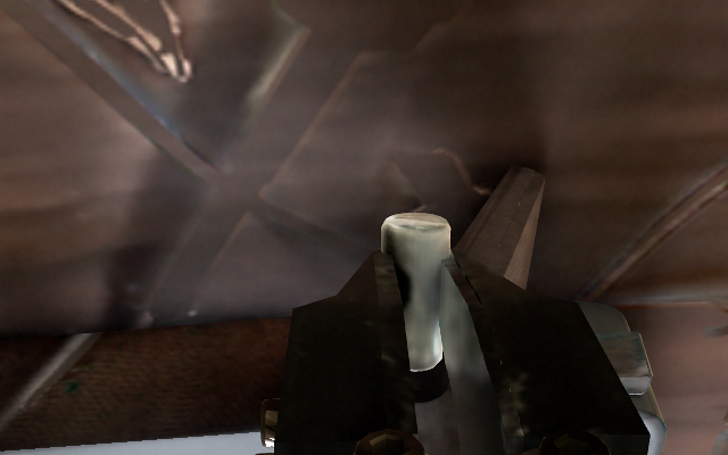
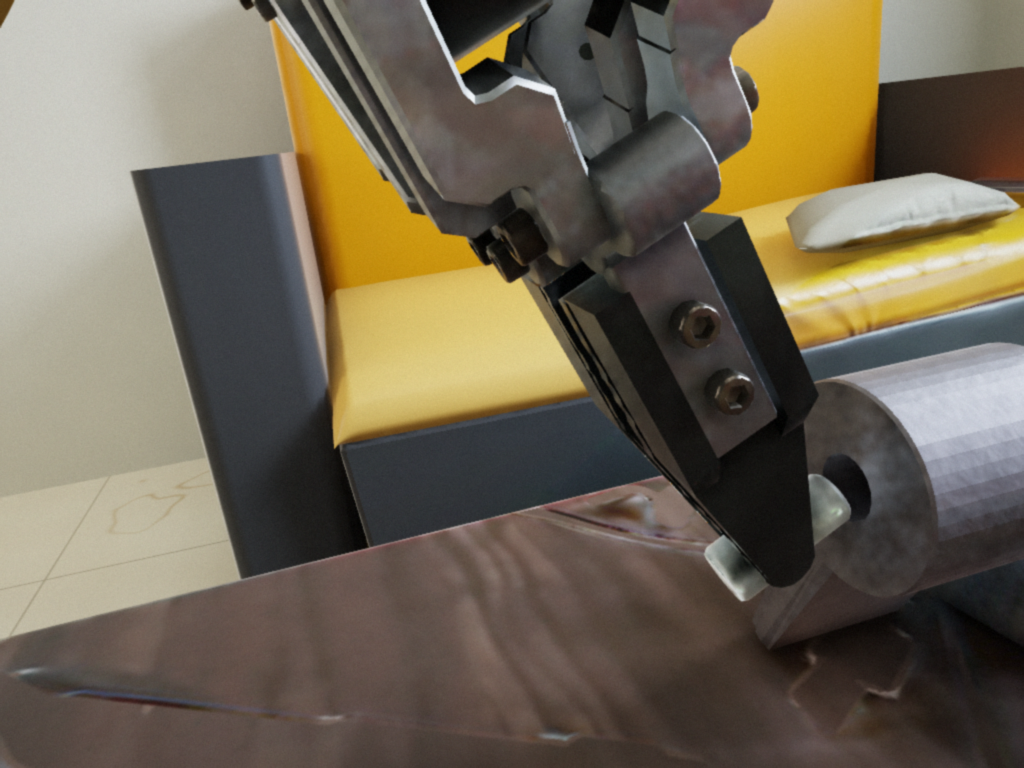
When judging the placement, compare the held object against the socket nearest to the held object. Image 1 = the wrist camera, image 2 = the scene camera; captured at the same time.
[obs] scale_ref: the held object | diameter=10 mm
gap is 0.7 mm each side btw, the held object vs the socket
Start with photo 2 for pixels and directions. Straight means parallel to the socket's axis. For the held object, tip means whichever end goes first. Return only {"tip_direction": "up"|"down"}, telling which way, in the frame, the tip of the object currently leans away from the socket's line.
{"tip_direction": "up"}
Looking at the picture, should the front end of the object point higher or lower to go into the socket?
lower
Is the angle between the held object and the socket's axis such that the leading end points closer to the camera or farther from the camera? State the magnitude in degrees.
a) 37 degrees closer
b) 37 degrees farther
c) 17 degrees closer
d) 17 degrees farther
c
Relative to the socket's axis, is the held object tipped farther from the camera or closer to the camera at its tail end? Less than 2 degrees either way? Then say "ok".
Farther
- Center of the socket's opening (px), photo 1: [416, 371]
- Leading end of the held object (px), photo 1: [413, 360]
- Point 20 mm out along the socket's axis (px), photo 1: [420, 287]
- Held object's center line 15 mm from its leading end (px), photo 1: [415, 268]
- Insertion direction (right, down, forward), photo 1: [0.02, 0.71, 0.71]
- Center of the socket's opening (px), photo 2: [845, 487]
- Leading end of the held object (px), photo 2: [833, 493]
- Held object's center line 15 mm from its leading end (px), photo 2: [759, 549]
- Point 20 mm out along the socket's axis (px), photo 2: [736, 516]
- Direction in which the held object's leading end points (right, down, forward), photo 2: [0.80, -0.59, 0.03]
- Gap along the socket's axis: 2.9 mm
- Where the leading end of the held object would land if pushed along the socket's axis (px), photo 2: [848, 489]
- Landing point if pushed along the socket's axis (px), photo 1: [412, 371]
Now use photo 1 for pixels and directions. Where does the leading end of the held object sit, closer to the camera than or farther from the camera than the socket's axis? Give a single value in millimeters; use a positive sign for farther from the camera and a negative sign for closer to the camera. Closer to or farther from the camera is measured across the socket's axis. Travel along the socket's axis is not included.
0.0
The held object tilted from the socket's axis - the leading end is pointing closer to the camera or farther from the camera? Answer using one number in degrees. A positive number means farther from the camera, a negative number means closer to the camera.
-27
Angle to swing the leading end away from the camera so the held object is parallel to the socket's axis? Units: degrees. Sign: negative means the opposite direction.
27
